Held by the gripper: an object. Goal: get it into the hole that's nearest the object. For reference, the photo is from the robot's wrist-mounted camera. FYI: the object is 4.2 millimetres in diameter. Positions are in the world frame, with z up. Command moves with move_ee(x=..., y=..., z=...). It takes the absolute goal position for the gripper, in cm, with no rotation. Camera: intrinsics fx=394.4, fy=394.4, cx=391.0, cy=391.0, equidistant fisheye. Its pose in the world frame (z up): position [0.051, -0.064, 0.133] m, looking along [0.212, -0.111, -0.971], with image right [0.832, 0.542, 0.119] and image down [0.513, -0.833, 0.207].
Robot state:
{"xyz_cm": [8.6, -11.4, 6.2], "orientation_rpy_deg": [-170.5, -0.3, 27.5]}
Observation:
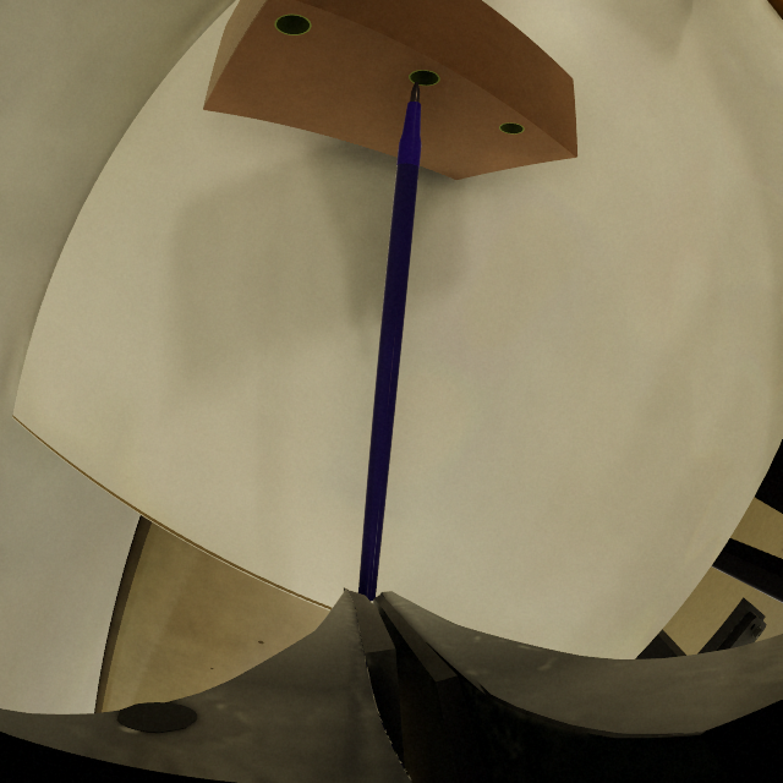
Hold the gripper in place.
move_ee(x=8.6, y=-11.4, z=6.2)
